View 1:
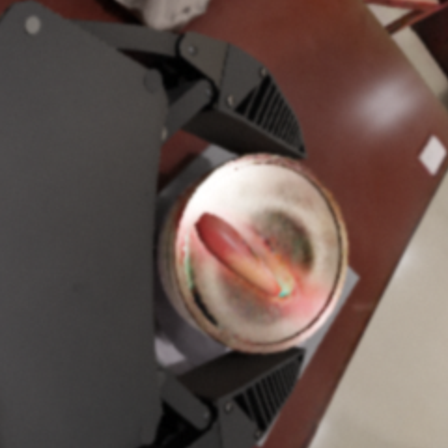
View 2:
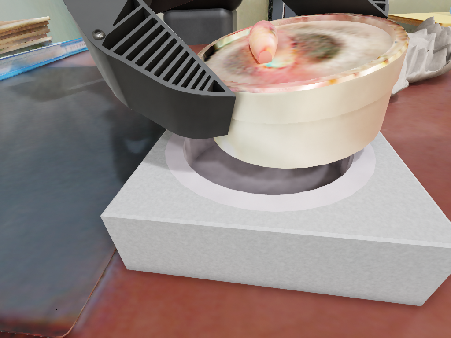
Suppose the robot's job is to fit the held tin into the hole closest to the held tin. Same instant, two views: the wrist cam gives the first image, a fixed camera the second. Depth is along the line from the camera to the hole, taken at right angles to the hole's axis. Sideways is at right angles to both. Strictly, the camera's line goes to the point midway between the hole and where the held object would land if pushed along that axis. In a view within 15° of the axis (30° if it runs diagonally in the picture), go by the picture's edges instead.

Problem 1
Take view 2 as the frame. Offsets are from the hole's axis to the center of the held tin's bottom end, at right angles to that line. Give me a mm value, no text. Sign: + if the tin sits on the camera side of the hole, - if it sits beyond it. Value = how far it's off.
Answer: -10.2
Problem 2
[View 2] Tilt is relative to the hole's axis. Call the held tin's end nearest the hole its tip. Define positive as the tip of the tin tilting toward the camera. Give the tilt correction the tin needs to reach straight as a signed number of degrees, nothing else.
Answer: 8.3
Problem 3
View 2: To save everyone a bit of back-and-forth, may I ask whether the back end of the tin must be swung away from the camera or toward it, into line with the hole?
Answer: Away
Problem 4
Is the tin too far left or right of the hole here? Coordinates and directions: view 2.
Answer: right
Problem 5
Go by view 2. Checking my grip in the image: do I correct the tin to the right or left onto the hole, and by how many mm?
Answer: Left, 10.6 mm
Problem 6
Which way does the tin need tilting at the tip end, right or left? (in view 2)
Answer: Left
